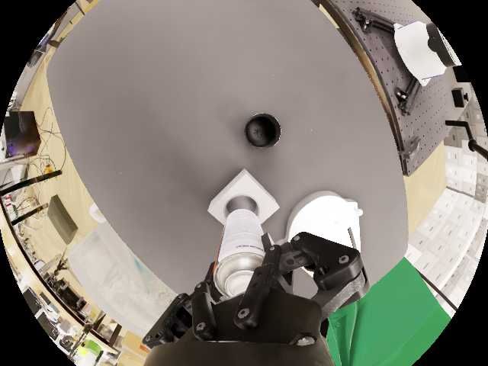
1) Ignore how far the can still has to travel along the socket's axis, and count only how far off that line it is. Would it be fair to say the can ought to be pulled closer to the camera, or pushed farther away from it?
pulled
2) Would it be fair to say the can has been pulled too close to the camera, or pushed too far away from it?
pushed
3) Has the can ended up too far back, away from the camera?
Yes
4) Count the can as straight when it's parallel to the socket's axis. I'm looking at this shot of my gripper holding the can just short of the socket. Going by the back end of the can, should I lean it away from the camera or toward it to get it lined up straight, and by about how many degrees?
Away from the camera, 9.4°
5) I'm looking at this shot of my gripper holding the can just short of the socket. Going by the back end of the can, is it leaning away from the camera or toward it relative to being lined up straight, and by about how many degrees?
Toward the camera, 9.4°
